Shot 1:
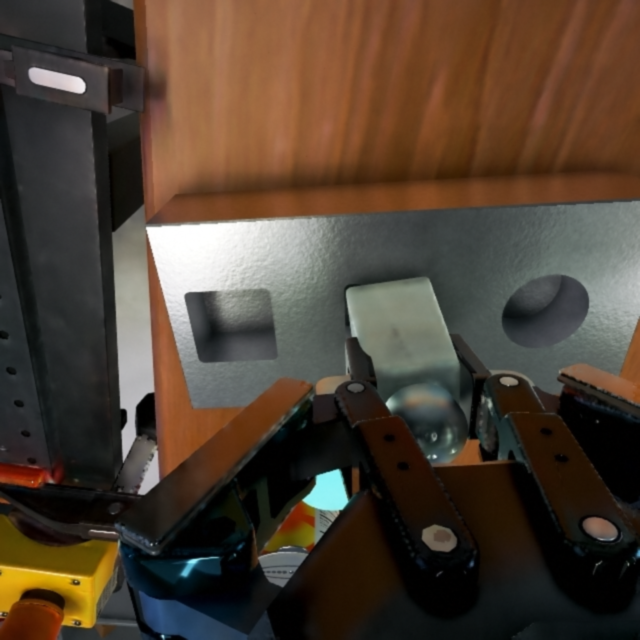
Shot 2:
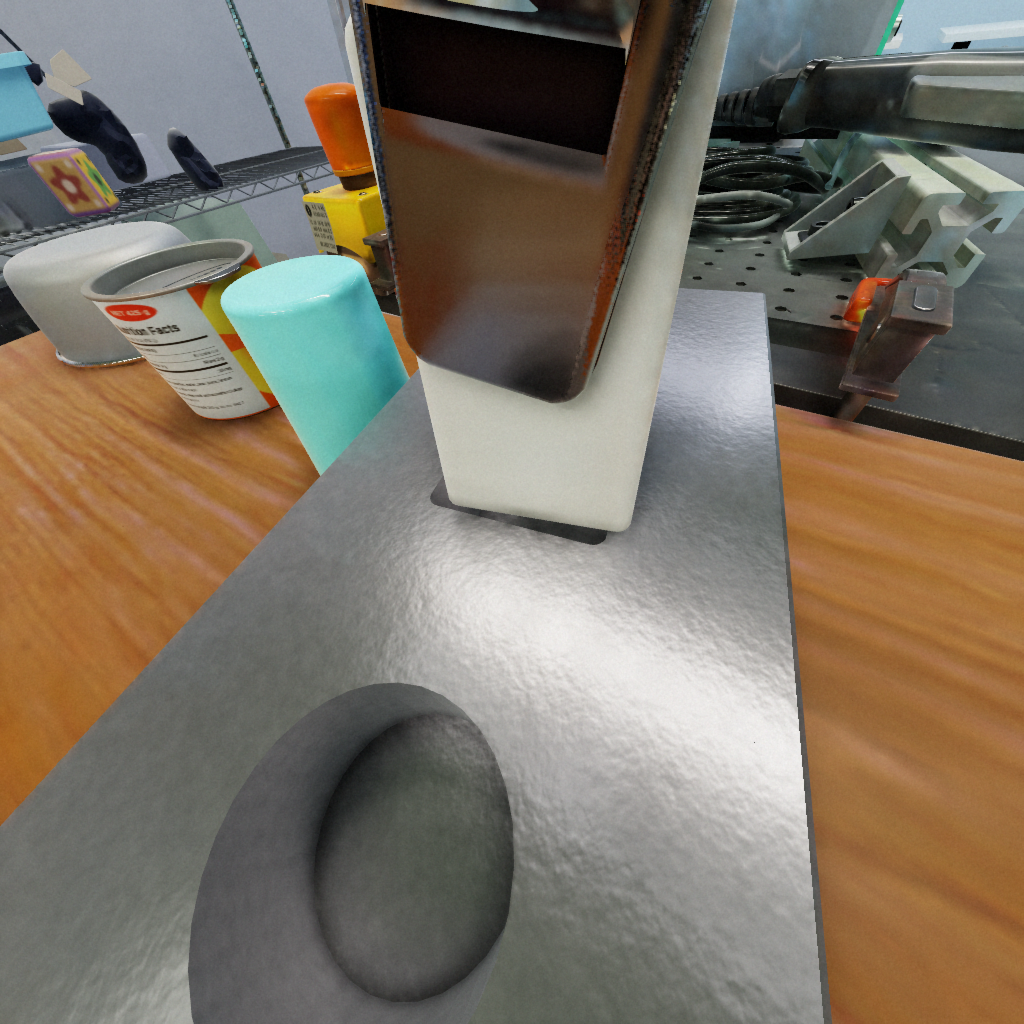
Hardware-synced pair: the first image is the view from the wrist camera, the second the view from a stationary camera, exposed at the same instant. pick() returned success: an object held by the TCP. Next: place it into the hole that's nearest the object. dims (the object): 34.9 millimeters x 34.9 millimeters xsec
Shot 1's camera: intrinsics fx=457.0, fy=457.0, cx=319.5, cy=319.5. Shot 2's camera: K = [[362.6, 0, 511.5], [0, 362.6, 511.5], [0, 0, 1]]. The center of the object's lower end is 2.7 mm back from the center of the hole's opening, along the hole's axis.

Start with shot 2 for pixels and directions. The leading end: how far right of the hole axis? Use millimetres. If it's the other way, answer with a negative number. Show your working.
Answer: Leading end at (550,455), hole at (537,459)
Gap along the axis ≈ 2.7 mm
Pushed straight in, it lands at (550,464)
Its miss has a component of 13.2 px right
Scale that way ≈ 4.52 px/mm
Offset = 13.2 / 4.52 = 2.9 mm
Answer: 2.9
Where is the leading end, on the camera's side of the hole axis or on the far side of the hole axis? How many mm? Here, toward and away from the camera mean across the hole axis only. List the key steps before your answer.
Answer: Shot 2: leading end at (550,455), hole at (537,459)
Shot 1: leading end at (389,316), hole at (387,320)
Let g be the gap along the axis, d the offset away from shot 2's camera, and s the offset to the right in shot 2
s ≈ 2.9 mm
In shot 2 it looks 0.7 mm out along the axis: 0.72 g + 0.69 d - 0.02 s = 0.7
In shot 1 it looks 1.4 mm across the axis (right is positive): -1.0 d - 0.09 s = 1.4
Solving: g = 2.6 mm, d = -1.7 mm
Answer: Camera's side, 1.7 mm
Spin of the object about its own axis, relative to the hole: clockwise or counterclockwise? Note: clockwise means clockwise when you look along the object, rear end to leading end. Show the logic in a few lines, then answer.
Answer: Across its leading end, its midline runs from (474,445) to (635,466)
Matched to the hole, that would run from (476,440) to (634,472)
So it's rolled about 5° counterclockwise
Answer: Counterclockwise
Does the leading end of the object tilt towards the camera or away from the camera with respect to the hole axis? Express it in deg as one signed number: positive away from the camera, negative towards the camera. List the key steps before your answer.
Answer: If it were straight, the object would be seen about 47° from end-on
It's seen about 45° from end-on
Its rear end leans 47 - 45 = 2° towards the camera, so its leading end points away from the camera
Answer: 2
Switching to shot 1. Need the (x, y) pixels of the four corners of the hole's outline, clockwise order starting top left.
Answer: (343,284), (432,280), (426,353), (346,356)
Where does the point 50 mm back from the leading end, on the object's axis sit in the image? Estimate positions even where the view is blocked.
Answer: (412,390)
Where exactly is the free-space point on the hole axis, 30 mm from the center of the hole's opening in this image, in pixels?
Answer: (396,359)
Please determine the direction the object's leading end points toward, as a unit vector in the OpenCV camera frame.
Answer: [-0.02, -0.50, 0.86]
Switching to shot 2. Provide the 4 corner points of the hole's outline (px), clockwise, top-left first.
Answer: (492,399), (635,421), (603,548), (425,502)
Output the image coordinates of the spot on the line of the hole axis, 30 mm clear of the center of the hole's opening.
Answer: (532,322)
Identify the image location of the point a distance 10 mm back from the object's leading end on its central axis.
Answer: (550,418)
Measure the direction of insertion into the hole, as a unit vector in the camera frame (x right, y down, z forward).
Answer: [0.08, 0.61, 0.79]
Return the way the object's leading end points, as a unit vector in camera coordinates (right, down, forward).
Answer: [0.08, 0.59, 0.80]
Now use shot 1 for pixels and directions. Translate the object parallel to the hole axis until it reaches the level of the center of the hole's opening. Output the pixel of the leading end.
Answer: (389,313)
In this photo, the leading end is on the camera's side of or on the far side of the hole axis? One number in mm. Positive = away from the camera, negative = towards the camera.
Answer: -3.0
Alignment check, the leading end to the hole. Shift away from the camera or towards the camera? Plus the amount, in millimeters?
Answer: Away, 3.0 mm
